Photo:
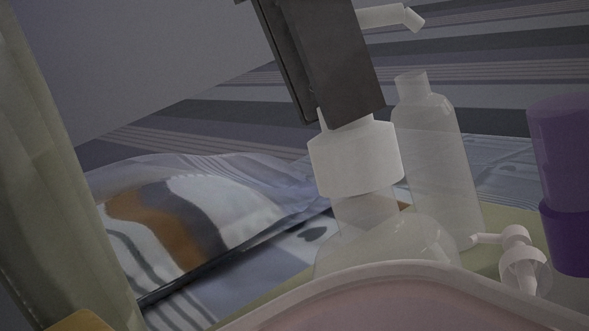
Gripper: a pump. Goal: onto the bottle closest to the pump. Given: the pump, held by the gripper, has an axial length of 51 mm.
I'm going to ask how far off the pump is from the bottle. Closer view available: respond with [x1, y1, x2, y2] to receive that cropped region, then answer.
[250, 70, 470, 290]
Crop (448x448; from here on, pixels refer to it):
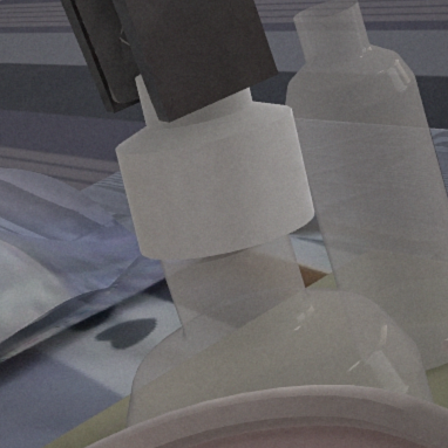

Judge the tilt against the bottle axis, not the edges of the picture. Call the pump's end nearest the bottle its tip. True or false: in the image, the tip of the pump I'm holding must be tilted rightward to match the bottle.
True

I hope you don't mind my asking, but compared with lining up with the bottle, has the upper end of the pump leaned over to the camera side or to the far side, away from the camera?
Far side

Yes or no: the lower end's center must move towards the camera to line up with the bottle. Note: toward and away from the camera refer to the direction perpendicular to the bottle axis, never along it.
No

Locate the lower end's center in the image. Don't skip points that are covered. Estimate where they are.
[227, 234]

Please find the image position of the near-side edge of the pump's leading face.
[235, 254]

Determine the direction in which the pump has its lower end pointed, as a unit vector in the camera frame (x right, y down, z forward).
[0.20, 0.96, 0.18]

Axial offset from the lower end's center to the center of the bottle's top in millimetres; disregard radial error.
15.4 mm

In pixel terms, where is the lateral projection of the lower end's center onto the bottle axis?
[215, 223]

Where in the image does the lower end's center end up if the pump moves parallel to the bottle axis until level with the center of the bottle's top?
[257, 329]
